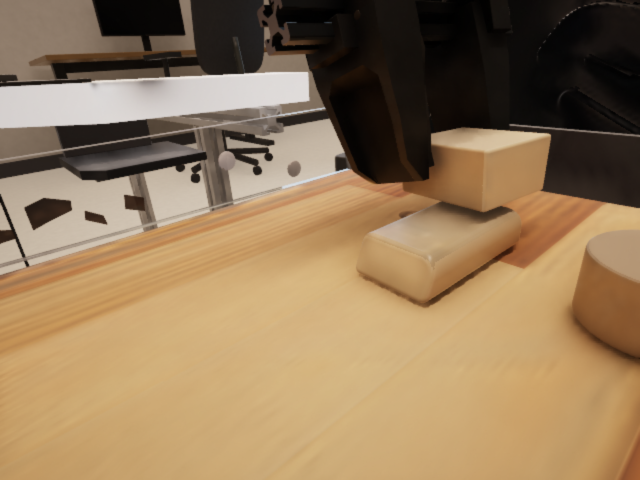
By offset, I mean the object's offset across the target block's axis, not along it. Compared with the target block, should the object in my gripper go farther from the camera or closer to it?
It should go closer to the camera.
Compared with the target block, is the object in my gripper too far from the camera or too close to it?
It's too far from the camera.
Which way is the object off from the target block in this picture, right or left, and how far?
Right, 6.0 mm
